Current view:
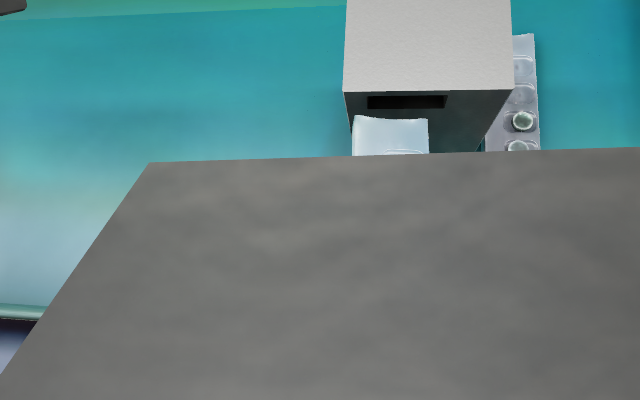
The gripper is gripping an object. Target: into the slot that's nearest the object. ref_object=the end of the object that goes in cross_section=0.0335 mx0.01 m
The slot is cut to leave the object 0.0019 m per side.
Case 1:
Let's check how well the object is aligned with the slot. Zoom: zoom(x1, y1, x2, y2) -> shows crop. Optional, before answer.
zoom(260, 30, 480, 250)
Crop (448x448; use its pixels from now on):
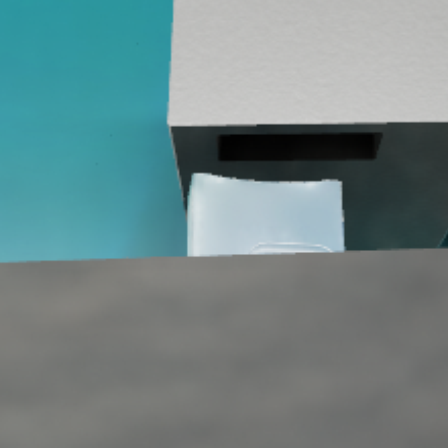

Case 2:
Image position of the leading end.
(263, 187)

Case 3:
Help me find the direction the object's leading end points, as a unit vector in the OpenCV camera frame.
[0.04, -0.93, 0.36]

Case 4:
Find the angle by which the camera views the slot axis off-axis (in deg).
64

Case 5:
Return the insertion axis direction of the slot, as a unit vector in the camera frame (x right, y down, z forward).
[0.06, -0.97, 0.23]

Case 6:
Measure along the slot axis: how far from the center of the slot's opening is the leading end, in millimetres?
11.1 mm

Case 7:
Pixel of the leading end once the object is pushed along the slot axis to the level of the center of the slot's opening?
(264, 143)

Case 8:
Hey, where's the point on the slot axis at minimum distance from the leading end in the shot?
(296, 191)

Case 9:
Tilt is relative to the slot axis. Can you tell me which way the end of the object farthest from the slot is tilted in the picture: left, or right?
Right

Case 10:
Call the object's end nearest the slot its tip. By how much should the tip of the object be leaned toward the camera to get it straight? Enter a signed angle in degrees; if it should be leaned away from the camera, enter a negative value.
8°

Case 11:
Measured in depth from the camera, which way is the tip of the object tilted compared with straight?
Away from the camera

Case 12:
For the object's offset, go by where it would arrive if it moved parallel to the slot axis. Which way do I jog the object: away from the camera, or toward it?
away

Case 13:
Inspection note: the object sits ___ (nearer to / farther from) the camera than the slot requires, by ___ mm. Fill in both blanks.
Nearer to, 2.6 mm

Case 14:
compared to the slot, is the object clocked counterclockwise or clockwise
clockwise

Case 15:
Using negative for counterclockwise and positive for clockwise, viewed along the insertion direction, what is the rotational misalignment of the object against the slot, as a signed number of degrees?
+10°
